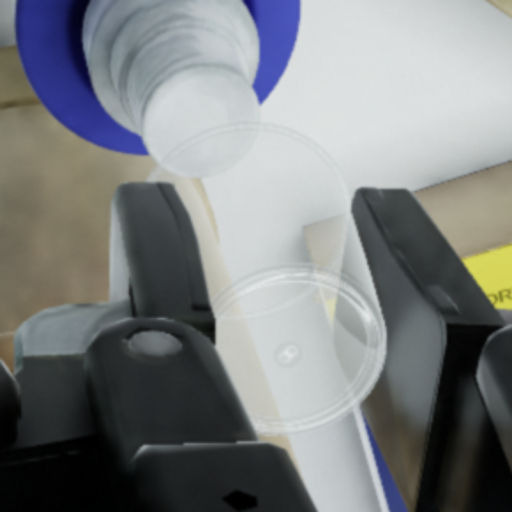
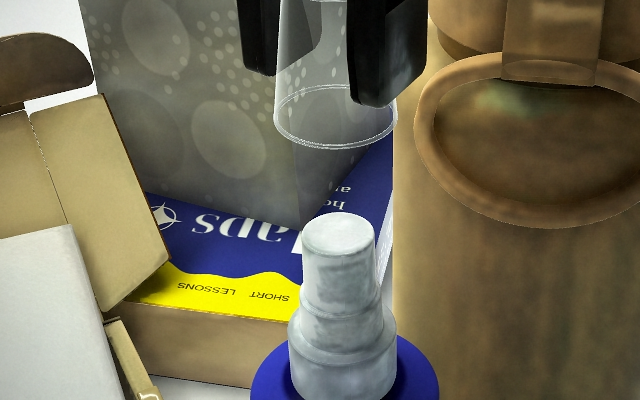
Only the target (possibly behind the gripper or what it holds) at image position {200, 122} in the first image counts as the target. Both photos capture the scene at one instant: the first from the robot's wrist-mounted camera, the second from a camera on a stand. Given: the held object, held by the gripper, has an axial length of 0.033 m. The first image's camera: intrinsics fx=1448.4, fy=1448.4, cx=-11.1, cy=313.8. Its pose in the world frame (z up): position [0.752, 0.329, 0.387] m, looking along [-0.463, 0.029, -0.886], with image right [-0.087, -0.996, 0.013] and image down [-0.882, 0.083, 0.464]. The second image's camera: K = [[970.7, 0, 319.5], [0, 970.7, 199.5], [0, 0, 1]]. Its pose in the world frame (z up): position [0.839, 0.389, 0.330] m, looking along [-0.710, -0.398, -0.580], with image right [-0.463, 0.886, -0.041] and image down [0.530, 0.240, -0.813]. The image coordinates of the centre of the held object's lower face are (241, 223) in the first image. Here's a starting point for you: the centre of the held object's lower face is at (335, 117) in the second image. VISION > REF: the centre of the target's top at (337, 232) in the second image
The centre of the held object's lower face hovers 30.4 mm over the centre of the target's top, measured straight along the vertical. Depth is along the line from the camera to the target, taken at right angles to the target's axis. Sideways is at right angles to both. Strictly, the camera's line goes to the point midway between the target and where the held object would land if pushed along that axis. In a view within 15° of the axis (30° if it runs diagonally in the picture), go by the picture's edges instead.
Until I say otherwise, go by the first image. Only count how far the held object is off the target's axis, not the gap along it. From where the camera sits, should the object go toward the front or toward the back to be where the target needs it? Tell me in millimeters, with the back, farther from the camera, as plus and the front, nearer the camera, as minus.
-2 mm
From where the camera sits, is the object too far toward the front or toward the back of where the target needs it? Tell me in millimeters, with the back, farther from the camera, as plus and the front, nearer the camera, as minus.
+2 mm
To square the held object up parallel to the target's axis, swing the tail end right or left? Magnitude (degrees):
right, 1°
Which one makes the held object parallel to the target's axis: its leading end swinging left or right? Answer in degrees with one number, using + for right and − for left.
-1
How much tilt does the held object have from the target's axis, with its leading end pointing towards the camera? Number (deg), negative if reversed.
1
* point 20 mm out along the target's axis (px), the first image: (222, 175)
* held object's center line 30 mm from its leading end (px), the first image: (283, 340)
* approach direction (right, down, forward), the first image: [-0.01, -0.46, 0.89]
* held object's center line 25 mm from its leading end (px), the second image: (334, 11)
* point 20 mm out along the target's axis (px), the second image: (335, 162)
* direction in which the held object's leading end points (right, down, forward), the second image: [0.02, 0.82, 0.57]
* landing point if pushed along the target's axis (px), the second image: (339, 226)
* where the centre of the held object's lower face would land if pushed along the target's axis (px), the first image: (206, 137)
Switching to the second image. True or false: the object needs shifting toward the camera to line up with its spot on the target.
True
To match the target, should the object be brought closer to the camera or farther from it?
Closer
